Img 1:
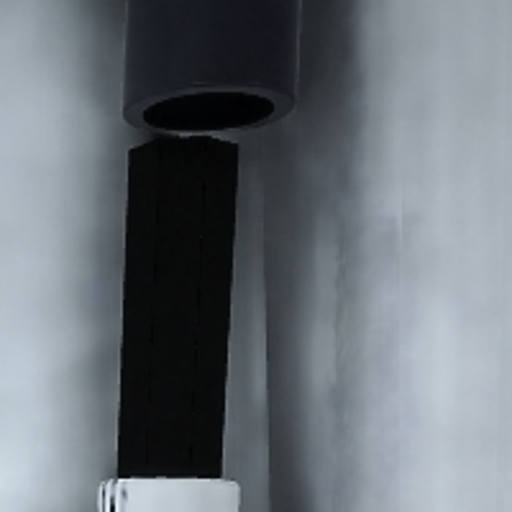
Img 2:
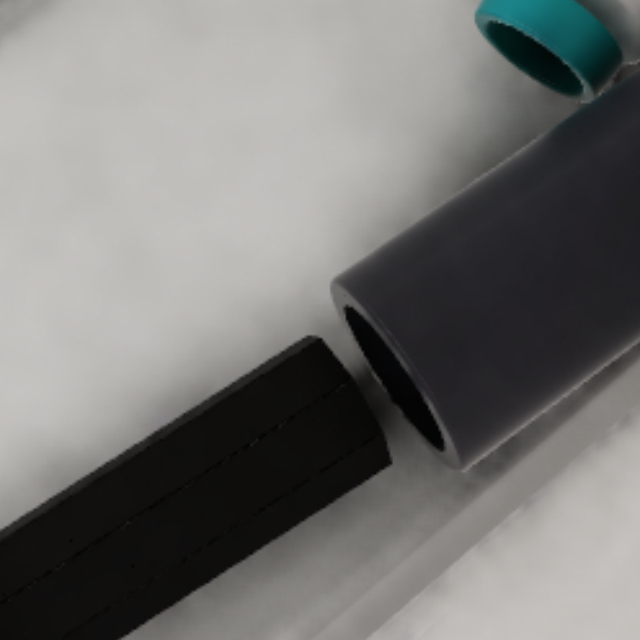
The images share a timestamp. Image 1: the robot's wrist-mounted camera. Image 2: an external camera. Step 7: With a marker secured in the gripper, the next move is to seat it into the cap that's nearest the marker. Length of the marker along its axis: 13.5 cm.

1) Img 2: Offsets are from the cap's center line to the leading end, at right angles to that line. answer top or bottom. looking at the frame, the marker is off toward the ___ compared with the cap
top
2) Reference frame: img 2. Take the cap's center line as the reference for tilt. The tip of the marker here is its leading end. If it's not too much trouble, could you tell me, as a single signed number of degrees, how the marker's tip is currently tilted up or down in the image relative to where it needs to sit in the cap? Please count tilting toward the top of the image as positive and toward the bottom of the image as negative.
-3°
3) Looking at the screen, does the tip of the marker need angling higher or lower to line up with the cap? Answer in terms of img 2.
Higher
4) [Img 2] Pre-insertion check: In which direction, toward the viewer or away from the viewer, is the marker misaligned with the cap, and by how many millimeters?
Away from the viewer, 3.6 mm
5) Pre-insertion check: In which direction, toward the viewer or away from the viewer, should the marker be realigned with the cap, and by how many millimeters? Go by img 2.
Toward the viewer, 3.6 mm
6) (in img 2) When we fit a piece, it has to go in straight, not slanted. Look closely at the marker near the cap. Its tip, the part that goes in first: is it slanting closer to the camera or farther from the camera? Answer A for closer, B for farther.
B
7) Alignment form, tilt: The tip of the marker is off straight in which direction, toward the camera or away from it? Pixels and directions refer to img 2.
The tip is off straight by 3° away from the camera.
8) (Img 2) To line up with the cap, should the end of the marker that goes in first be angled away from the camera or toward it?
toward
